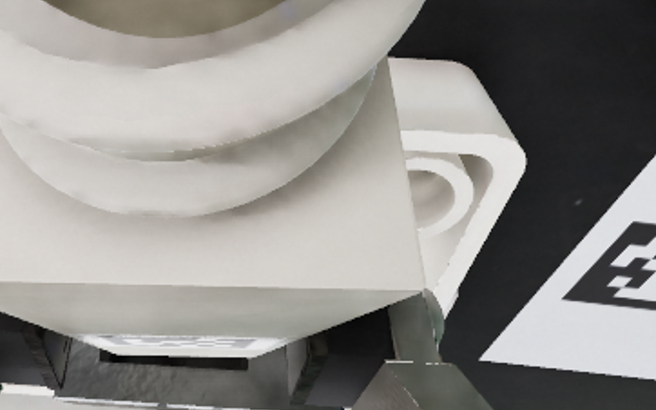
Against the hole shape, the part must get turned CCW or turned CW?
CW
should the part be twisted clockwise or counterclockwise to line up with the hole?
clockwise
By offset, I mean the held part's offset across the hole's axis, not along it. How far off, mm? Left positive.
-2.0 mm
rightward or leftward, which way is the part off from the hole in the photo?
rightward
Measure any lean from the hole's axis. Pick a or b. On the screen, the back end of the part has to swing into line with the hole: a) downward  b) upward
b
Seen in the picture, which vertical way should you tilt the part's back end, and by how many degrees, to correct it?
Up, 3.6°
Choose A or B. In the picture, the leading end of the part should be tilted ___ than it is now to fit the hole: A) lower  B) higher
A
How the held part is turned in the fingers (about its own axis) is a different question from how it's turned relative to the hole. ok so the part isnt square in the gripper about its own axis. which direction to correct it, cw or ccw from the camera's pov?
cw
